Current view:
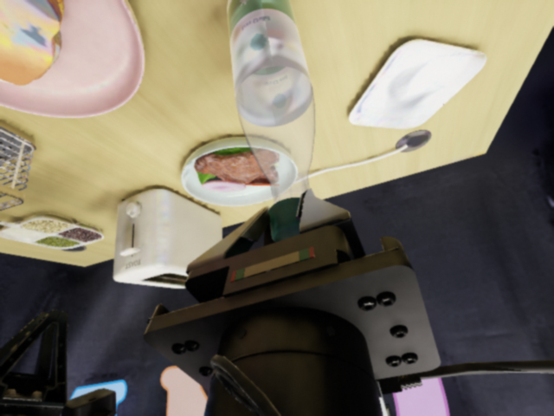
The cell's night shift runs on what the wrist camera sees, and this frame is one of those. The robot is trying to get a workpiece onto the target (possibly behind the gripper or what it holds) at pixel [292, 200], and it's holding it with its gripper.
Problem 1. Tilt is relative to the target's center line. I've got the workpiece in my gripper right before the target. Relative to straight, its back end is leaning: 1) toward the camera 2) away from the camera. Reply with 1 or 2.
1
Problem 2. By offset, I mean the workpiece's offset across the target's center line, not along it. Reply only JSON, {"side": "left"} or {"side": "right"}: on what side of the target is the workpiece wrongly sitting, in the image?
{"side": "left"}
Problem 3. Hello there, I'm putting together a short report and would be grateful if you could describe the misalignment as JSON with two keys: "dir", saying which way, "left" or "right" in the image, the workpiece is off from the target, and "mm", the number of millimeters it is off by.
{"dir": "left", "mm": 1.6}
